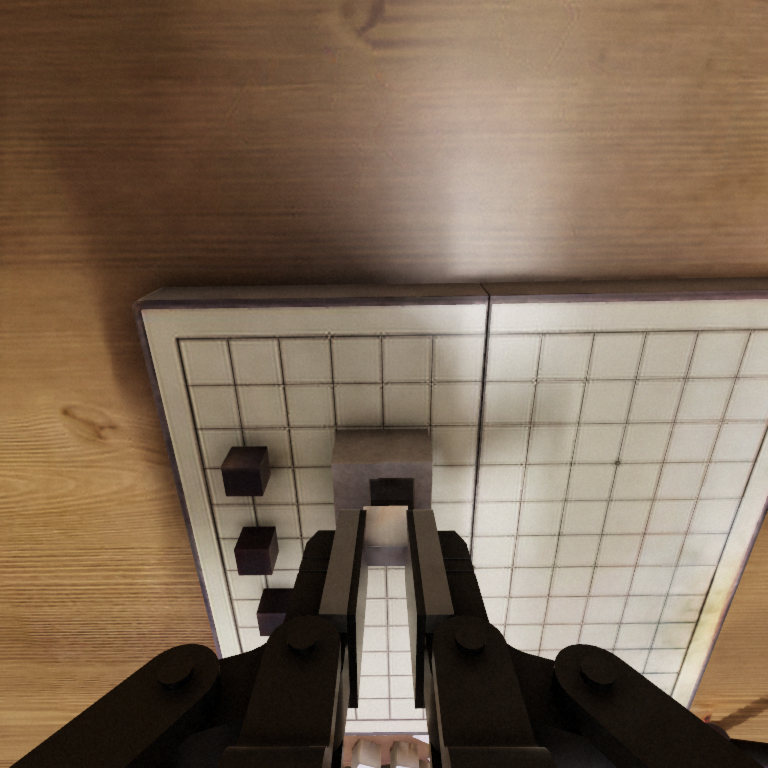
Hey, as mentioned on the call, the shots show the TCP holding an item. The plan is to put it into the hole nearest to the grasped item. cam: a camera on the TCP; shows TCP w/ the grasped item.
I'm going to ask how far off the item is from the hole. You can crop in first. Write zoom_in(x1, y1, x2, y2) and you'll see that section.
zoom_in(340, 460, 480, 600)
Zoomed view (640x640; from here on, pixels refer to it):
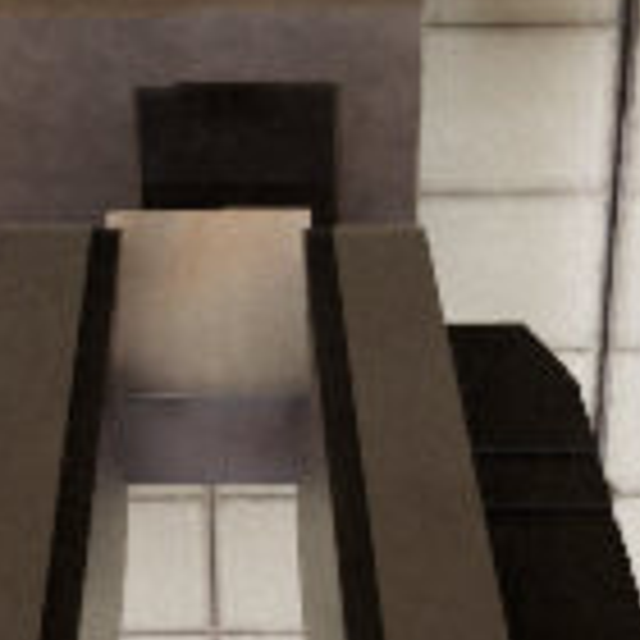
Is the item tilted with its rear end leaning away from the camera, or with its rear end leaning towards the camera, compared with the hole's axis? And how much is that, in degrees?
21° away
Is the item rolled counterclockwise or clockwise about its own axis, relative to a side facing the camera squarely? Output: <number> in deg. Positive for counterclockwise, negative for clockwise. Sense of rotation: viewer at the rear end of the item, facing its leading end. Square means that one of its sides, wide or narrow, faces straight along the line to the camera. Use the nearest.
2
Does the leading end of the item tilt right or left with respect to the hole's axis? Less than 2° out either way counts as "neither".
neither
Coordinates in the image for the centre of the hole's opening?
(237, 167)
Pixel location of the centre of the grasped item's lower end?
(211, 258)
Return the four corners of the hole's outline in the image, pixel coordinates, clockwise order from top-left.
(131, 85), (341, 82), (339, 247), (137, 250)
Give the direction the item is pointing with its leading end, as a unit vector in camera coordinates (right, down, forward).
[0.01, -0.71, 0.70]
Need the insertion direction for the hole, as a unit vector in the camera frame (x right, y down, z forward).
[0.00, -0.41, 0.91]
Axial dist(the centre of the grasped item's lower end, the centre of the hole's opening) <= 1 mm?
no
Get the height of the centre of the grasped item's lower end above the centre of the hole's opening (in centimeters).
0.77
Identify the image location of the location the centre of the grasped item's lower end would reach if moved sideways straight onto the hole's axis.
(238, 253)
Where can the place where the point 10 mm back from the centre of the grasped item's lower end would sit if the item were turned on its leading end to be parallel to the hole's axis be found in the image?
(211, 387)
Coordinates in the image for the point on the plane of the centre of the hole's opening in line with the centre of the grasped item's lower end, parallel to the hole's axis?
(211, 172)
